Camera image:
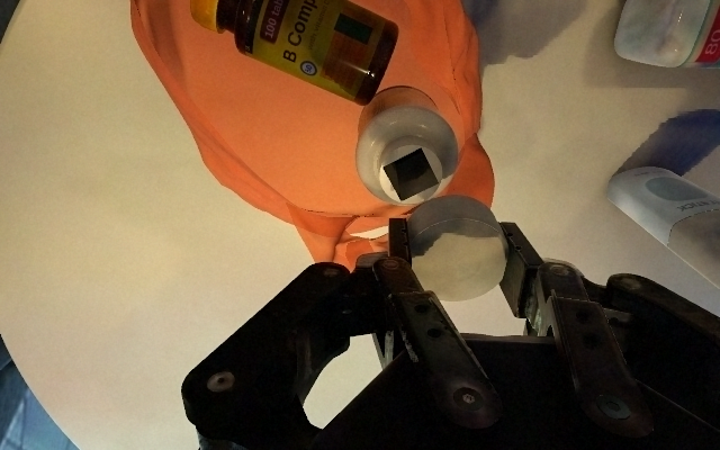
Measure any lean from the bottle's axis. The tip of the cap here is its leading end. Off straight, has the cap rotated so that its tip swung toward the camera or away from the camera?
Toward the camera

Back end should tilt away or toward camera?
toward

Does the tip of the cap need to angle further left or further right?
Further left

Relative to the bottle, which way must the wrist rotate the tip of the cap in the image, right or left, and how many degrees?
Left, 4 degrees

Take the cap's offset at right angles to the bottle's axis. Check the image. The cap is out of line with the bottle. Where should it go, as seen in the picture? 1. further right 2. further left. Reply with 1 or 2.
2

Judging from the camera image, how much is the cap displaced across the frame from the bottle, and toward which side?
8.9 mm toward the right

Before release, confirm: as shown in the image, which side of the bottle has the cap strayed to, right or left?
Right

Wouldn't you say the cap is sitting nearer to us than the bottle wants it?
No
